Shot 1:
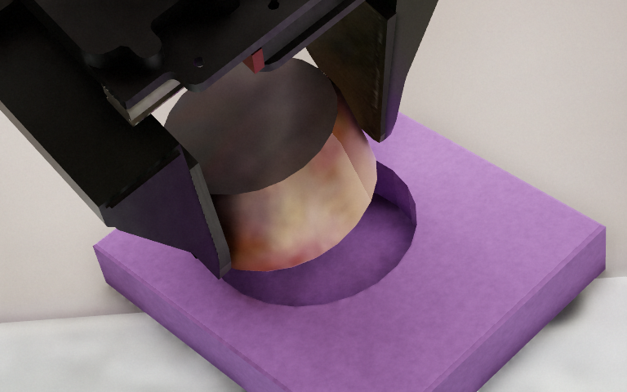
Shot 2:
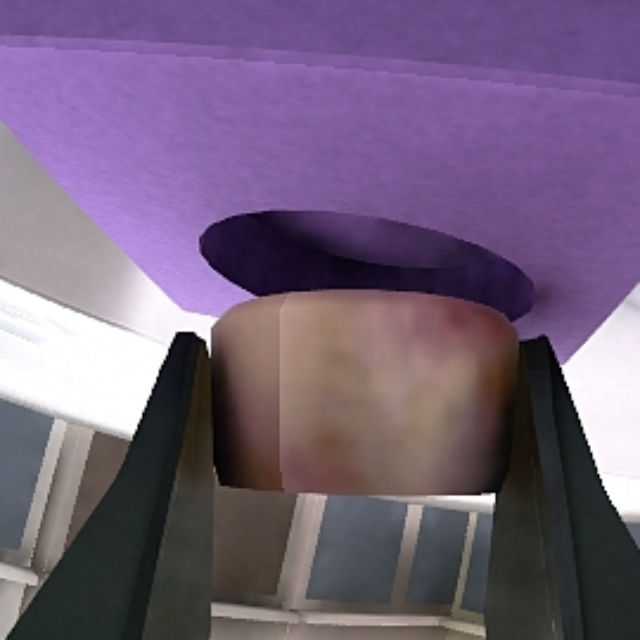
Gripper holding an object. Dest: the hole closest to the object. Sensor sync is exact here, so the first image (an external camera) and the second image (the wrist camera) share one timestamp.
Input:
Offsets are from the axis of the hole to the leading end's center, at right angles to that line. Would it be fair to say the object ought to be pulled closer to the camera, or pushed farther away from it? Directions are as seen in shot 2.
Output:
pulled

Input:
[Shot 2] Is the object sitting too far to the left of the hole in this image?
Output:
No

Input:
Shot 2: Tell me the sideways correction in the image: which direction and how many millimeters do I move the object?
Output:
Left, 1.4 mm

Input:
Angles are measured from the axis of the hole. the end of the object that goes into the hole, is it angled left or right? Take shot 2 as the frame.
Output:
left

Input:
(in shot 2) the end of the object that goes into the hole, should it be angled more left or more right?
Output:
right
